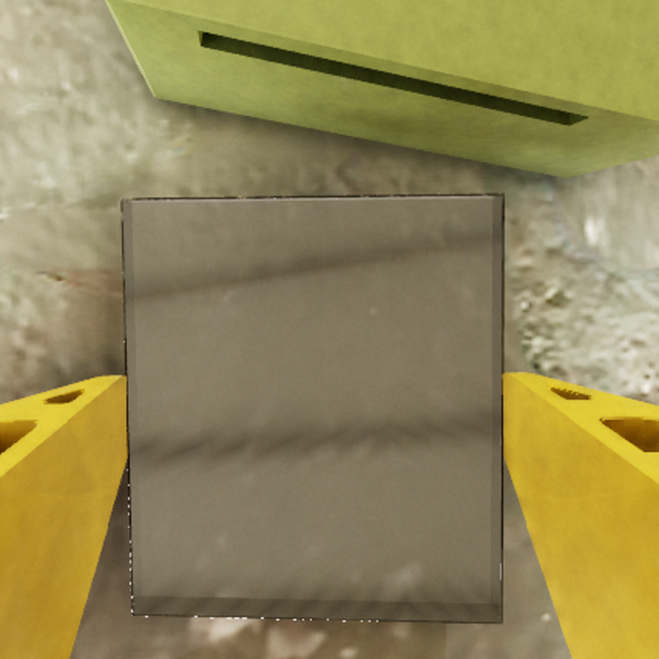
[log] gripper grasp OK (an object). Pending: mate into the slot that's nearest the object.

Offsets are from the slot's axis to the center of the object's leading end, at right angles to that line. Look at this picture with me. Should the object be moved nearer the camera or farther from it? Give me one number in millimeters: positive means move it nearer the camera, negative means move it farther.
+4 mm
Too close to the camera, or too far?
Too far.
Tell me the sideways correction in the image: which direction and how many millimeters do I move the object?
Right, 16 mm
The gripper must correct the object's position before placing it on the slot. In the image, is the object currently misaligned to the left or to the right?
To the left
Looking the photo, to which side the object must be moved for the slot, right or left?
Right
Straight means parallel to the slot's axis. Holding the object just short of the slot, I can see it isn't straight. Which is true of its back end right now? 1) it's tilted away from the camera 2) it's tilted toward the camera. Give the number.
1
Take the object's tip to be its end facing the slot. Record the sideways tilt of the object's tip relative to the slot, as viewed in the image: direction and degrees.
Left, 8.6°
